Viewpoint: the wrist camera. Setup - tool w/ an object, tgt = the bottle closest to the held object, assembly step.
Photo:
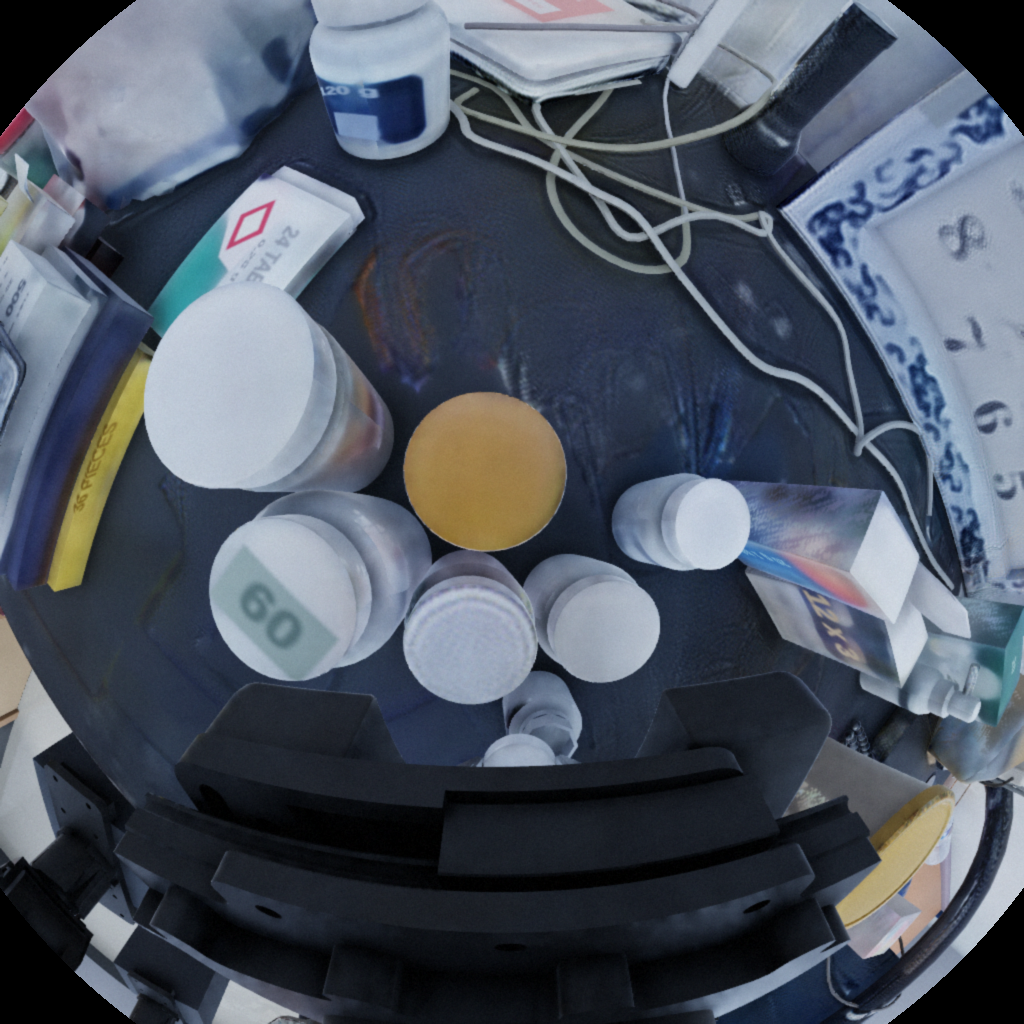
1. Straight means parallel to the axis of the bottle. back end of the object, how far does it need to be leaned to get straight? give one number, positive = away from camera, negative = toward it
+13°
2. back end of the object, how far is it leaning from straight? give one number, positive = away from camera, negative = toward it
-13°
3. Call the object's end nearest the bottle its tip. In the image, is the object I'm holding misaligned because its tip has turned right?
Yes
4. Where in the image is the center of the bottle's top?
(550, 746)
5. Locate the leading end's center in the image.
(519, 765)
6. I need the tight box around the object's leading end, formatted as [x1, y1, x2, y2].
[483, 732, 556, 796]
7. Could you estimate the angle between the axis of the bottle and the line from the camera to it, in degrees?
35°
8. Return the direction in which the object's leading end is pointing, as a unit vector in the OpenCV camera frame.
[0.01, 0.17, 0.99]
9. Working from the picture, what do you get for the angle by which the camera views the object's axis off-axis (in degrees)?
24°
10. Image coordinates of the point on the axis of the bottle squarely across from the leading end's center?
(554, 757)
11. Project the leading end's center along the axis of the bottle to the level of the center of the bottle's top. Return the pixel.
(517, 753)
